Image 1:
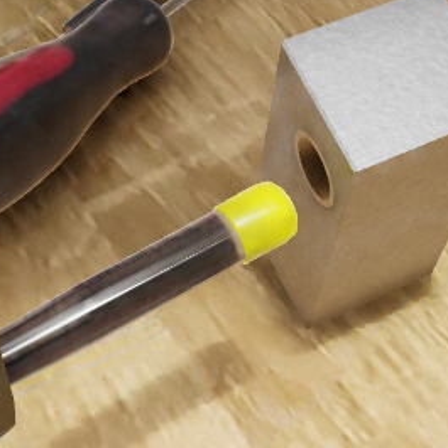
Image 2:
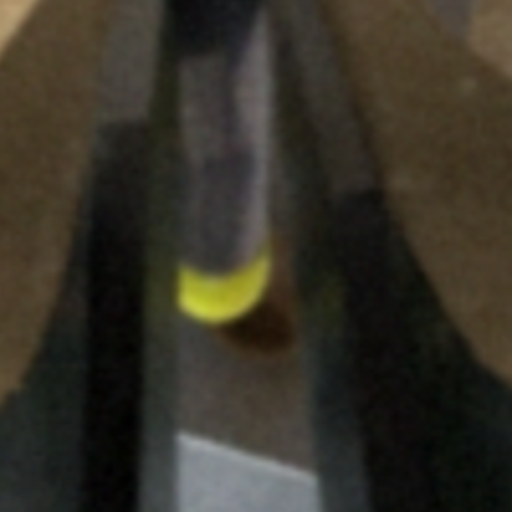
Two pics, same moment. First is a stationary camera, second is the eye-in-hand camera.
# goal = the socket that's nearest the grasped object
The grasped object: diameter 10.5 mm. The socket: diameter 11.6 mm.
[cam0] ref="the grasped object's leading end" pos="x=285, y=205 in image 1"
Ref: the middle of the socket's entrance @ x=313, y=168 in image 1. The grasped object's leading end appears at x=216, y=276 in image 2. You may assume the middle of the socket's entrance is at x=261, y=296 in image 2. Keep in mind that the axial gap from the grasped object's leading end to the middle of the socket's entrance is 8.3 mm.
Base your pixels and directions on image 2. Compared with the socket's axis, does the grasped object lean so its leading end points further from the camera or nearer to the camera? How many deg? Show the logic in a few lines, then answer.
If it were straight, the grasped object would be seen about 24° from end-on
It's seen about 22° from end-on
Its back end leans 24 - 22 = 2° nearer to the camera, so its leading end points further from the camera
Answer: Further, 2°
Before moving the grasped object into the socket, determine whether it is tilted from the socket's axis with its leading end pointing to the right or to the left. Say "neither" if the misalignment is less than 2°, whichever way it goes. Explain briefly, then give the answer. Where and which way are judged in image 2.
Leading end at x=216, y=276
30 mm back along its center line: x=214, y=141
If it were straight, that would be at x=259, y=142
The difference has a component of 41.9 px to the left
At about 11.39 px/mm, that's 41.9 / 11.39 = 3.7 mm
Its back end leans asin(3.7 / 30) = 7° that way, so its leading end points to the right
Answer: Right
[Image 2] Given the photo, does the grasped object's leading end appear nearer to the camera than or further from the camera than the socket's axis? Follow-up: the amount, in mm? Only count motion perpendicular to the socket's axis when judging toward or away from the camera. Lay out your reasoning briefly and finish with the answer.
Image 2: leading end at x=216, y=276, socket at x=261, y=296
Image 1: leading end at x=285, y=205, socket at x=313, y=168
Let g be the gap along the axis, d the offset away from image 2's camera, and s the offset to the right in image 2
s ≈ -5.1 mm
In image 2 it looks 0.0 mm out along the axis: 0.4 g + 0.92 d + 0.03 s = 0.0
In image 1 it looks 6.5 mm out along the axis: 0.96 g + 0.28 d + 0.09 s = 6.5
Solving: g = 8.2 mm, d = -3.4 mm
Answer: Nearer, 3.4 mm
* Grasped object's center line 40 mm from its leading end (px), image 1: x=62, y=327
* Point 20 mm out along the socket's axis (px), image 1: x=204, y=212
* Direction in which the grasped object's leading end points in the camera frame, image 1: [0.81, -0.42, 0.41]
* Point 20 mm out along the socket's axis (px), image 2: x=292, y=215
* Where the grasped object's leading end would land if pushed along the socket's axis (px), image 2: x=205, y=308
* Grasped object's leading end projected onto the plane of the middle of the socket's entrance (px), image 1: x=330, y=186
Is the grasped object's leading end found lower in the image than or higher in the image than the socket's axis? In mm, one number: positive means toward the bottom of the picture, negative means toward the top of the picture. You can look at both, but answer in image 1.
3.8
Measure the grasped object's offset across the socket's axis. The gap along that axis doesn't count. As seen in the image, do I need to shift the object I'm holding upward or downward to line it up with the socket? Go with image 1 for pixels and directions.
upward
